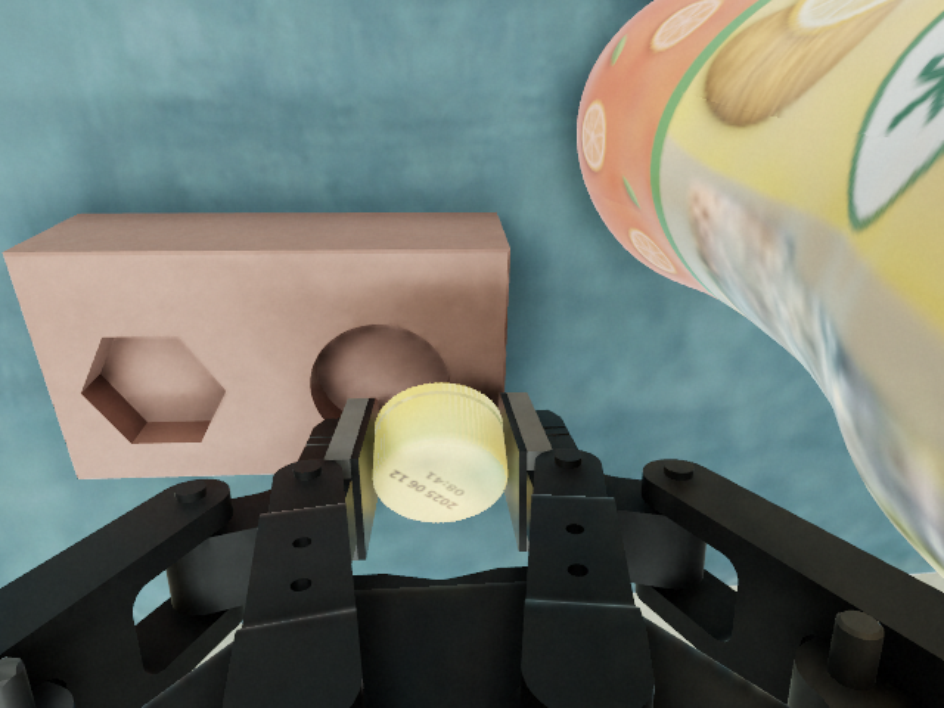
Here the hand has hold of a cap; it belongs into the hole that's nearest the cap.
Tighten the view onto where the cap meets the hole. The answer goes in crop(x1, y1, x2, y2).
crop(240, 238, 710, 708)
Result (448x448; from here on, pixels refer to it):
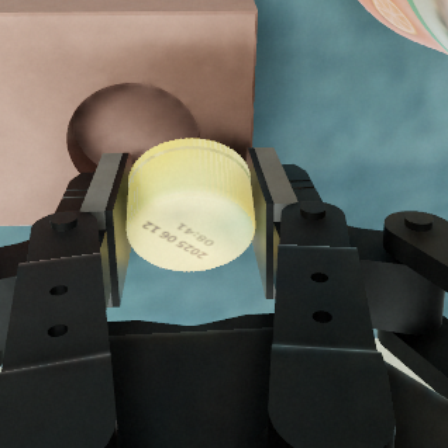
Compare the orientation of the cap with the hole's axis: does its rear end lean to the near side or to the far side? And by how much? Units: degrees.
13 degrees to the far side
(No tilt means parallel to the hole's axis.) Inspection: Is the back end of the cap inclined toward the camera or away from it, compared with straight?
The back end is inclined 13° away from the camera.
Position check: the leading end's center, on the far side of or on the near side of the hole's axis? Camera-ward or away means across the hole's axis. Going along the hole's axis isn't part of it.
far side
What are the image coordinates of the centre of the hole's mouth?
(133, 143)
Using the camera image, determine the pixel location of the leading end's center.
(190, 182)
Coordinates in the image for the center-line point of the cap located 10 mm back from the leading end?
(190, 213)
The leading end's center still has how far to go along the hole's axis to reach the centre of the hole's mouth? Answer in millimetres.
10 mm
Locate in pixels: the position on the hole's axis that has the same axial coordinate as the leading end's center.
(131, 162)
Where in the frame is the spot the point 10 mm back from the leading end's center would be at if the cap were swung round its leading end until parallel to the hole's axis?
(190, 206)
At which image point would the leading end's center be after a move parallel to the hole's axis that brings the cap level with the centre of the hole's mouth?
(189, 162)
